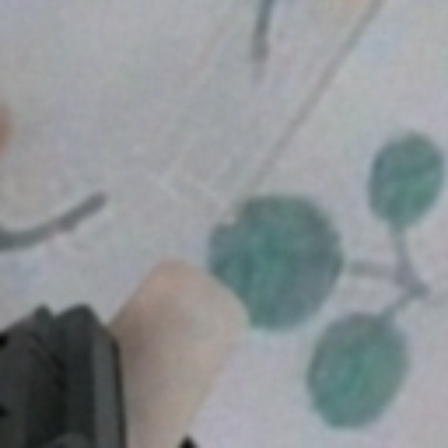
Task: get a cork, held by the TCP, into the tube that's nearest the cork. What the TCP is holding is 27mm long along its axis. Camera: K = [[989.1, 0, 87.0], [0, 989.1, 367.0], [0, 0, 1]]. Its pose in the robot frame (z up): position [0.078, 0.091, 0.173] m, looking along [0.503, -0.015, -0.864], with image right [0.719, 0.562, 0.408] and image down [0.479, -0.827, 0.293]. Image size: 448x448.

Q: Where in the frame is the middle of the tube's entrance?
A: (181, 190)

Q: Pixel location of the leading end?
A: (202, 293)

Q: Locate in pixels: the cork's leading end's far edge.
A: (189, 309)

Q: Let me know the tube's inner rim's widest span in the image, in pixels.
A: 111

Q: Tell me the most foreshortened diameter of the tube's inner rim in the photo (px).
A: 21

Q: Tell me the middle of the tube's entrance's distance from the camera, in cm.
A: 15.8 cm

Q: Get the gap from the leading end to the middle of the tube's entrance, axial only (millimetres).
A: 12.7

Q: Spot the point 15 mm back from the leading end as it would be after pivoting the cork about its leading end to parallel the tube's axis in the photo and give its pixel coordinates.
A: (144, 378)

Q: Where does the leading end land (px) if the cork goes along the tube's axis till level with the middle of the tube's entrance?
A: (251, 221)

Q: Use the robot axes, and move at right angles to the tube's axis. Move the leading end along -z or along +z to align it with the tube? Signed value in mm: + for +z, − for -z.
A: -14.8

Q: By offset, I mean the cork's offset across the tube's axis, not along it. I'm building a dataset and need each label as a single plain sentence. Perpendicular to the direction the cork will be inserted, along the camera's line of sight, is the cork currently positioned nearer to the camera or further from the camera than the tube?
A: It is positioned nearer to the camera.

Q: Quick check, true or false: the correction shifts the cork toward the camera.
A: False

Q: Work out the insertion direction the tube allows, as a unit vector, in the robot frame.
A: [0.00, 1.00, 0.00]

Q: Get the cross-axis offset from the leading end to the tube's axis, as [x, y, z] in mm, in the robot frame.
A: [-4.3, 0.0, -14.8]

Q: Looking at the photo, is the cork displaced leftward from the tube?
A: No

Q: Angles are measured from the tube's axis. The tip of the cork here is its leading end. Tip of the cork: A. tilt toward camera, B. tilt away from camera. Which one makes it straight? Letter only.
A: A

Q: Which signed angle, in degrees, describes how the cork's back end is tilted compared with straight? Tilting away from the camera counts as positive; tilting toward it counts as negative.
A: -16°

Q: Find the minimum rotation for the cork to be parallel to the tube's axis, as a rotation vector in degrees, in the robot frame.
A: [14, 0, 9]
